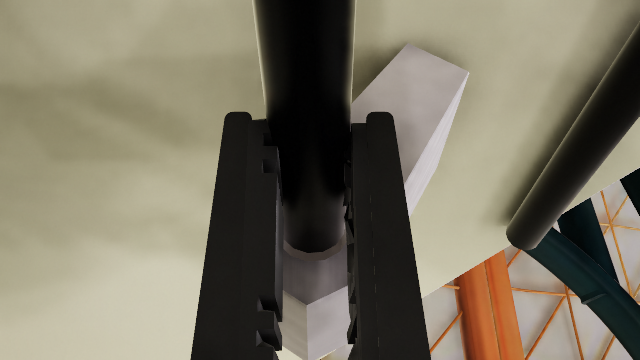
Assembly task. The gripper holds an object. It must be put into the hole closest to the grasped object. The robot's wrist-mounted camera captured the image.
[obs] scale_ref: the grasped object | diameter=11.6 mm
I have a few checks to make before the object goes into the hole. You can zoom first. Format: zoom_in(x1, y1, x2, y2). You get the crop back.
zoom_in(170, 80, 420, 330)
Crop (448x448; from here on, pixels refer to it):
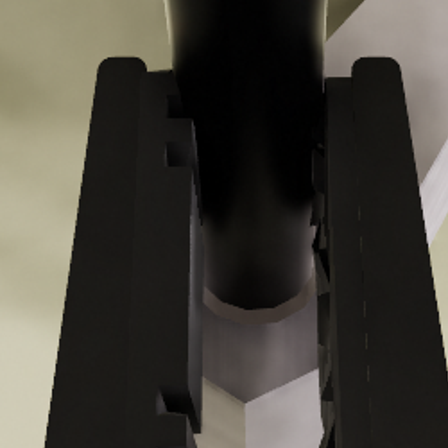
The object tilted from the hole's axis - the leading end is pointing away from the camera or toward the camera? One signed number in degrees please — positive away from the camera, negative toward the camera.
-6
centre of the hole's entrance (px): (255, 261)
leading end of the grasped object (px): (255, 258)
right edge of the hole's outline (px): (324, 261)
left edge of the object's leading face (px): (196, 259)
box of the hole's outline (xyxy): [187, 202, 323, 324]
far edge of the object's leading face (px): (255, 209)
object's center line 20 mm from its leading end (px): (250, 128)
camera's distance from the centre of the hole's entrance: 10.2 cm
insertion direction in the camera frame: [-0.01, 0.52, 0.86]
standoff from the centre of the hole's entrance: 1 mm
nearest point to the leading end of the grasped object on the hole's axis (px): (255, 257)
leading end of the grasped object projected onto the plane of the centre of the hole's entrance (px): (255, 262)
